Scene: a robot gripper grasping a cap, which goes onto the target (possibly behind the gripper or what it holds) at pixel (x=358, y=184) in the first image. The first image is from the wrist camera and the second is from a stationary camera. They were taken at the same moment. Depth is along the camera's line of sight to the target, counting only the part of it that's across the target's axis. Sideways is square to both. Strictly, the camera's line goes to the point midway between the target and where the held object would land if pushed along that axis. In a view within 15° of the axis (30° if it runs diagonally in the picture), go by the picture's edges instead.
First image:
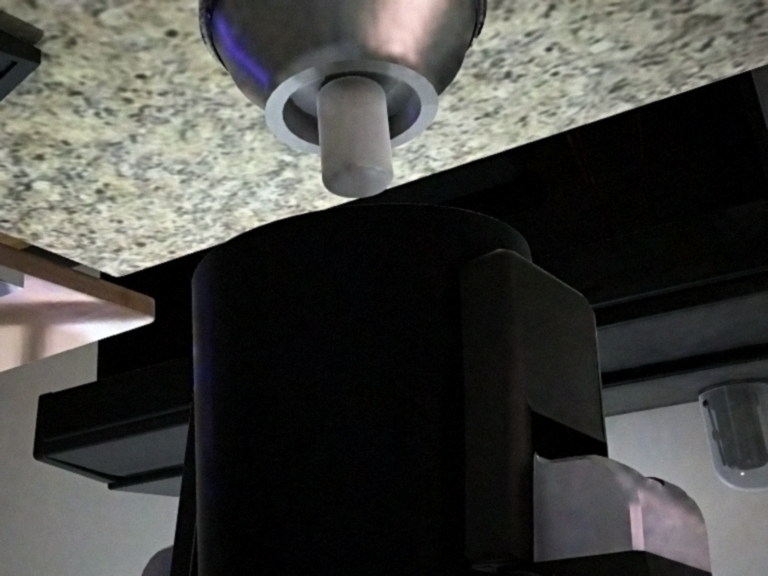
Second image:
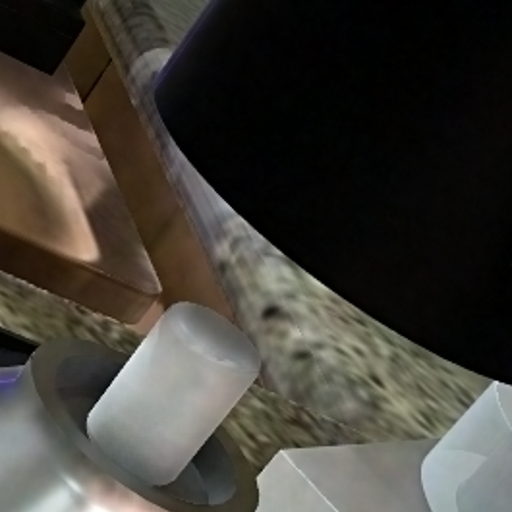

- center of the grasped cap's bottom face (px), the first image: x=362, y=278
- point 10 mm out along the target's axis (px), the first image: x=363, y=239
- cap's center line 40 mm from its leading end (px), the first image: x=388, y=549
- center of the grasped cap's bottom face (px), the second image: x=364, y=220
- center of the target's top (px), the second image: x=219, y=333
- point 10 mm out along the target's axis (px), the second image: x=275, y=261
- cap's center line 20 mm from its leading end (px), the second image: x=493, y=57
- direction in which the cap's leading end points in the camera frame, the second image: [-0.48, 0.73, 0.48]
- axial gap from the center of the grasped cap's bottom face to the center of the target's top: 19 mm
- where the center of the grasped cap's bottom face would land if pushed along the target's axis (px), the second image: x=256, y=356
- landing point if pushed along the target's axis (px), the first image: x=353, y=171
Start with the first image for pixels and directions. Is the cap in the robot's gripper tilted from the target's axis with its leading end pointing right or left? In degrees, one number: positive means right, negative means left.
-0.5
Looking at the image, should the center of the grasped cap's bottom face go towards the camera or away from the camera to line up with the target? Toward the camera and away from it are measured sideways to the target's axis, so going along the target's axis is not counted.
away
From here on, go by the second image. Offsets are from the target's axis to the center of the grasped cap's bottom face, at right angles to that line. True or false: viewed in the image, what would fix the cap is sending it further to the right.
False
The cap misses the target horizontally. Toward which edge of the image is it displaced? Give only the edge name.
right
